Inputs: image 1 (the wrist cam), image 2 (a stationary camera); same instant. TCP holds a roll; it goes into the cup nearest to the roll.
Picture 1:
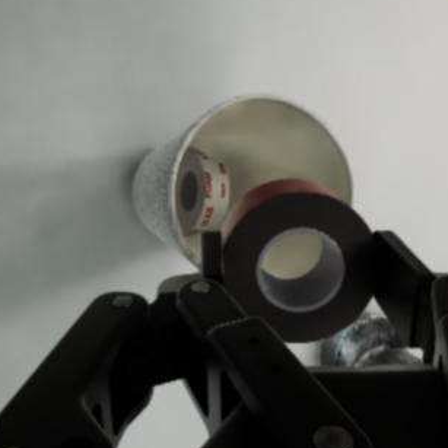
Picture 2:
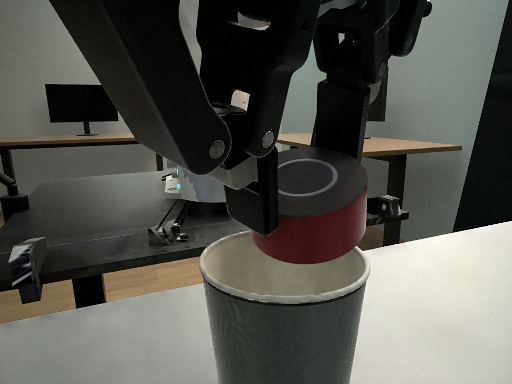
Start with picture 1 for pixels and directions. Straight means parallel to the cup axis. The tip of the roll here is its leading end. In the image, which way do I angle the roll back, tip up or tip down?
Tip down
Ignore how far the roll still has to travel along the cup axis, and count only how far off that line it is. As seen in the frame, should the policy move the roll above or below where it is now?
Above
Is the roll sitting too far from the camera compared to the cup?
No
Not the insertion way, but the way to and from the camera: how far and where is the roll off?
1.1 mm too close to the camera
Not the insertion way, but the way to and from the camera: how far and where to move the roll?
1.1 mm farther from the camera
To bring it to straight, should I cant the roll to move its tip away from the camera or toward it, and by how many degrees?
Tip toward the camera, 18°
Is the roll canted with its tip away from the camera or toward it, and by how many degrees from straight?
Tip away from the camera, 18°
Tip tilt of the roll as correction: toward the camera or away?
As correction, the tip should be tilted 18° toward the camera.
